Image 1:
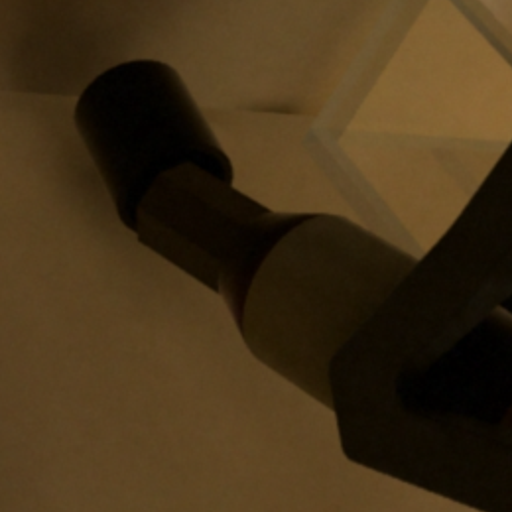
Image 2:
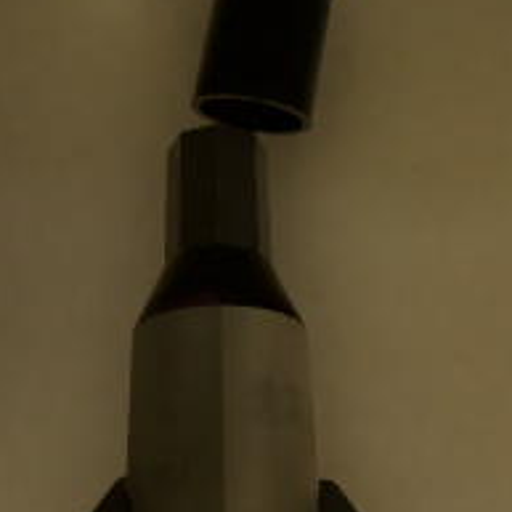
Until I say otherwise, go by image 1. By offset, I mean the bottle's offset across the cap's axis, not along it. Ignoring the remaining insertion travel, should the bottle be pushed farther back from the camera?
Yes.
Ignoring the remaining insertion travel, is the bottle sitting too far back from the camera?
No.
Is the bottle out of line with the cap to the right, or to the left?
left
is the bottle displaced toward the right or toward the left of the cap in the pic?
toward the left
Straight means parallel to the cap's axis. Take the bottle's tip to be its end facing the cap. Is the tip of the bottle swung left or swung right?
It's swung left.
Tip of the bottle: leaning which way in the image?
Left
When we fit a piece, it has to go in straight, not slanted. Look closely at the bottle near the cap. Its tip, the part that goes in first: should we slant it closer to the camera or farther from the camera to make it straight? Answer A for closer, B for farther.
A
